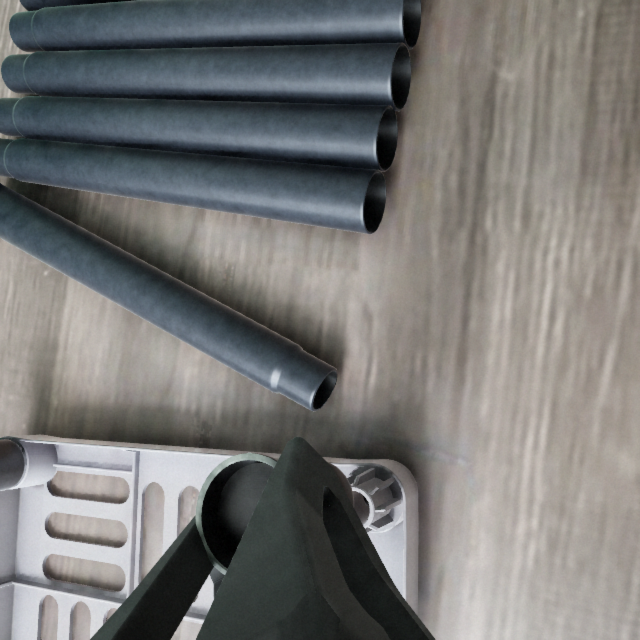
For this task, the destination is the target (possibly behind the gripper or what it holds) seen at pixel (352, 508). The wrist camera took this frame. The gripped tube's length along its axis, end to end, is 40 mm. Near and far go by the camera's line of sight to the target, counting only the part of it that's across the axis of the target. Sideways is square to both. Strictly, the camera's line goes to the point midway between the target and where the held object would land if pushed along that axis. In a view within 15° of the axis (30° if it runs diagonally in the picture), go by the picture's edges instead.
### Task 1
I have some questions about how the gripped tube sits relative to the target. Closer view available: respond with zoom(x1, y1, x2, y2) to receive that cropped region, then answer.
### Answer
zoom(220, 380, 430, 590)
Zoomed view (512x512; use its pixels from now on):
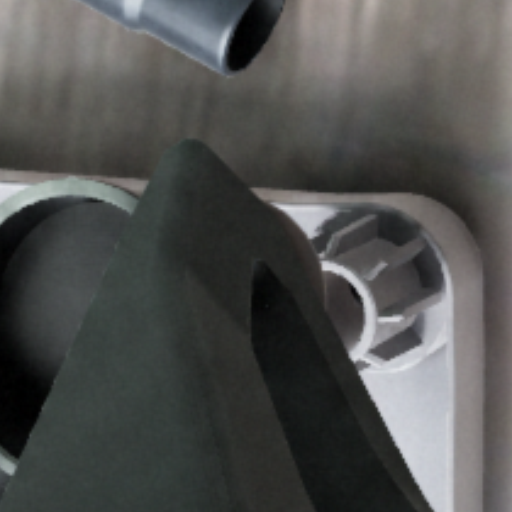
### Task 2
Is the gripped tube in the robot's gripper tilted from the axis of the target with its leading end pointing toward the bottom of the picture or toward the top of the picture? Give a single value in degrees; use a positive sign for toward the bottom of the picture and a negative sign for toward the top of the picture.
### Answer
5
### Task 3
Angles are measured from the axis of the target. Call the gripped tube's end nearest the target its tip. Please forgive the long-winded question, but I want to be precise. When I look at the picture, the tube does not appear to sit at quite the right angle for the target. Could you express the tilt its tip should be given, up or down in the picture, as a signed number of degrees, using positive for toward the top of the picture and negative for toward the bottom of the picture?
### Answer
+5°
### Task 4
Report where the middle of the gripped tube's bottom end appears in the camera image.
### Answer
(238, 294)
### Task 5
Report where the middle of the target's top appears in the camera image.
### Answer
(323, 314)
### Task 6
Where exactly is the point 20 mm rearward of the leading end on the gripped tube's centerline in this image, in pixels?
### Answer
(163, 311)
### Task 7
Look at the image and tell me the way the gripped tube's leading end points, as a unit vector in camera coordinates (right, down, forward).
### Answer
[0.38, 0.18, 0.91]
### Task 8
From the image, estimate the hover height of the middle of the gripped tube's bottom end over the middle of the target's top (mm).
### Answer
29.5
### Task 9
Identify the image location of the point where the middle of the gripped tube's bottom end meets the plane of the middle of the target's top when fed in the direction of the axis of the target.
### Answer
(323, 254)
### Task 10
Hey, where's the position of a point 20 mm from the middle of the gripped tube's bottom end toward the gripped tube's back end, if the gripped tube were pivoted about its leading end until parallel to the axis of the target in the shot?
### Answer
(164, 329)
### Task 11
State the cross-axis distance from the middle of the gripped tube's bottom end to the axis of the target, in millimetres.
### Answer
7.8
